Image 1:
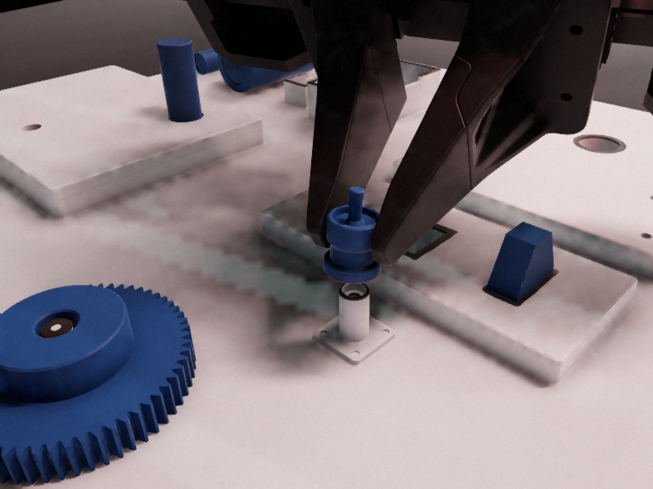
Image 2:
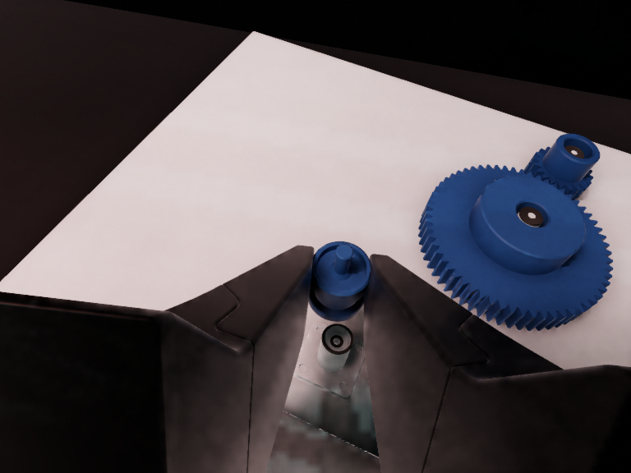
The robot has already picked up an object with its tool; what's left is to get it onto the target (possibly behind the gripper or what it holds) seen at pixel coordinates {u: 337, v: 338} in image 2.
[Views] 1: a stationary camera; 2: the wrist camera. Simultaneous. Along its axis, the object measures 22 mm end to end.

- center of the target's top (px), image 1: (354, 289)
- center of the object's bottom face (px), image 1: (351, 269)
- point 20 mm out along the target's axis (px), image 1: (354, 225)
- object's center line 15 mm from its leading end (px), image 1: (354, 215)
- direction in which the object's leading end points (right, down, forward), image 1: [-0.03, 0.87, 0.49]
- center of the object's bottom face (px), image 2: (335, 294)
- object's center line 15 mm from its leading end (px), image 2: (341, 266)
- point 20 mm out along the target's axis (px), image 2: (348, 304)
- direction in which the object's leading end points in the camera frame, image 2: [-0.04, 0.51, 0.86]
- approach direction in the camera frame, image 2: [-0.08, 0.56, 0.82]
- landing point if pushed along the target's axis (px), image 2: (330, 313)
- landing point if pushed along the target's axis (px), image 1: (351, 305)
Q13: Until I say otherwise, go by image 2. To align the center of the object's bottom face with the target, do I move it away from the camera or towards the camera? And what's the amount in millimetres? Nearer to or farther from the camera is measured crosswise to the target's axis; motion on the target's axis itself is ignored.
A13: 6 mm towards
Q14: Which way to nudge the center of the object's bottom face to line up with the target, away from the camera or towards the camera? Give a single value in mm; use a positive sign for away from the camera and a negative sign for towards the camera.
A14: -6
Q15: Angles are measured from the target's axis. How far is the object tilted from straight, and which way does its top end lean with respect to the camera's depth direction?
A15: 4 degrees, top end toward the camera
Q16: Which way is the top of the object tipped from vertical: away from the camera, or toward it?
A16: toward
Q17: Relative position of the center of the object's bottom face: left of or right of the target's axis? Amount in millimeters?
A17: 4 mm left
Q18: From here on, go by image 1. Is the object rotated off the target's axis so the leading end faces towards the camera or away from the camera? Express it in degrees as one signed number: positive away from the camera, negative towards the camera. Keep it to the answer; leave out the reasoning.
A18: -3
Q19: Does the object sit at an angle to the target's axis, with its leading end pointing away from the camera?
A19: no
